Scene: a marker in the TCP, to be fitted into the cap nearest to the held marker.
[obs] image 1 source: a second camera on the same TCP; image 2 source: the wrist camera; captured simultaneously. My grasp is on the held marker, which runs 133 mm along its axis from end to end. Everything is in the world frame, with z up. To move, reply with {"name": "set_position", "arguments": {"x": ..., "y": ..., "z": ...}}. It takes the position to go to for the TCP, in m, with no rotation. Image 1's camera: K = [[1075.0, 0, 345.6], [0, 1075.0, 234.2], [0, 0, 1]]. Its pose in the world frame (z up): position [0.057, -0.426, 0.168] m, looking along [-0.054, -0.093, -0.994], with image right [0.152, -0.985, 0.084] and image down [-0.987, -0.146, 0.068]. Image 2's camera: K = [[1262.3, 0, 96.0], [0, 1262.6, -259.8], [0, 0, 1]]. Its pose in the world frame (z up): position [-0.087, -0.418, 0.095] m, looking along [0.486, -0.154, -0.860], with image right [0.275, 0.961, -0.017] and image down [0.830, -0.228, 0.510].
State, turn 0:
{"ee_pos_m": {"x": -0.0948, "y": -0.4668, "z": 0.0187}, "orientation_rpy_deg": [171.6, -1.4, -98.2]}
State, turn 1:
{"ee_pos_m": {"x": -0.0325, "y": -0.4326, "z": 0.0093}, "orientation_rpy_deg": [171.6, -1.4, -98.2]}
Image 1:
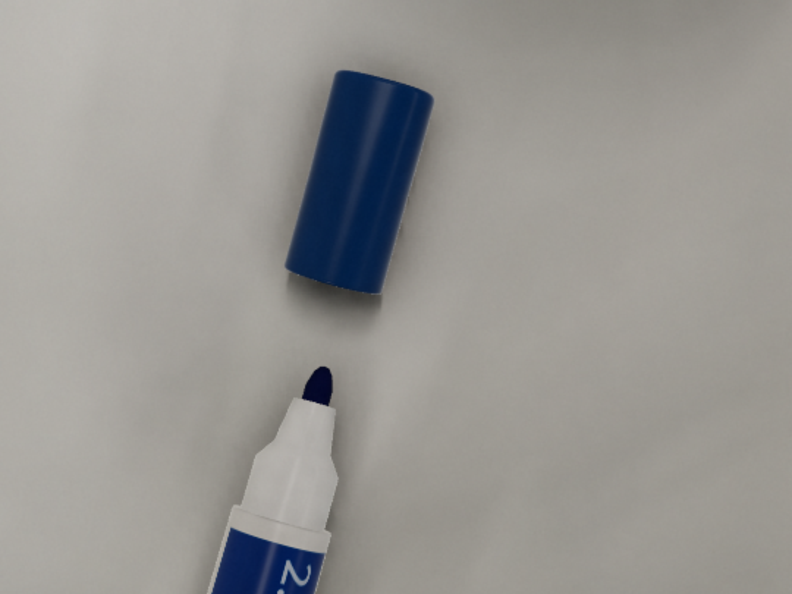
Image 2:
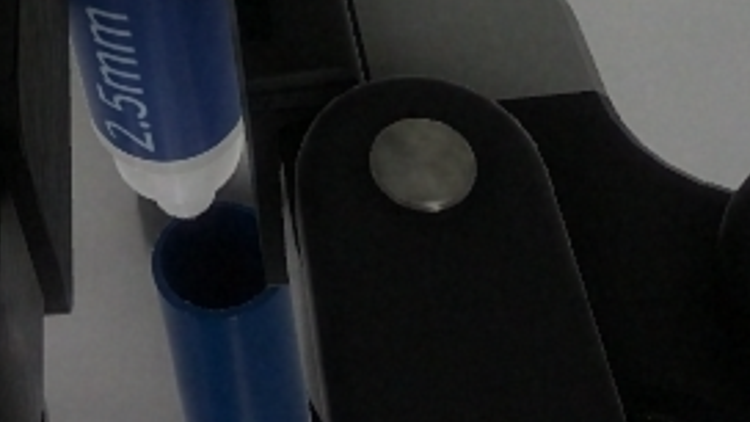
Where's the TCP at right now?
{"x": -0.0325, "y": -0.4326, "z": 0.0093}

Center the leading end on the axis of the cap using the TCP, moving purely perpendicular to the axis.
{"name": "set_position", "arguments": {"x": -0.0323, "y": -0.4306, "z": 0.0054}}

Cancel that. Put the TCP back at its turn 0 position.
{"name": "set_position", "arguments": {"x": -0.0948, "y": -0.4668, "z": 0.0187}}
